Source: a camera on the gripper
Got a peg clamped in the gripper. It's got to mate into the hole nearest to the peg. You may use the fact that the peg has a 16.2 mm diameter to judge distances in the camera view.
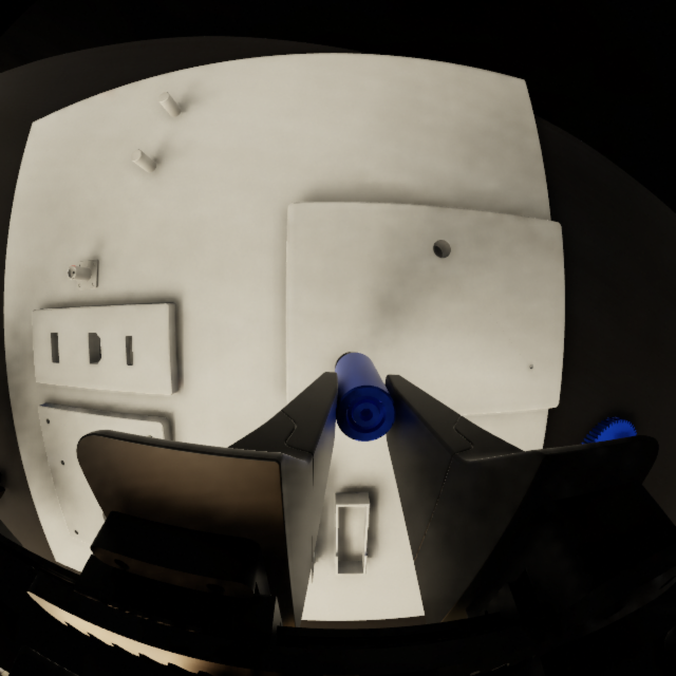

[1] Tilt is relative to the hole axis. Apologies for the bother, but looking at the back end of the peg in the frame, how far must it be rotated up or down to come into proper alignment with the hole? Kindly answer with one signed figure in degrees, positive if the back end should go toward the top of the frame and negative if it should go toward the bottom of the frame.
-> +4°
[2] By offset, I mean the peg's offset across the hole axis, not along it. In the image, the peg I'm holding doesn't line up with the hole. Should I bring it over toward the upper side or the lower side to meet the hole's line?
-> lower
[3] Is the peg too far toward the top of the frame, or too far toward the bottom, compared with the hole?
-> Too far toward the top
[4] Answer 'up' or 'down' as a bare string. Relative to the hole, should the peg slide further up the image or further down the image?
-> down
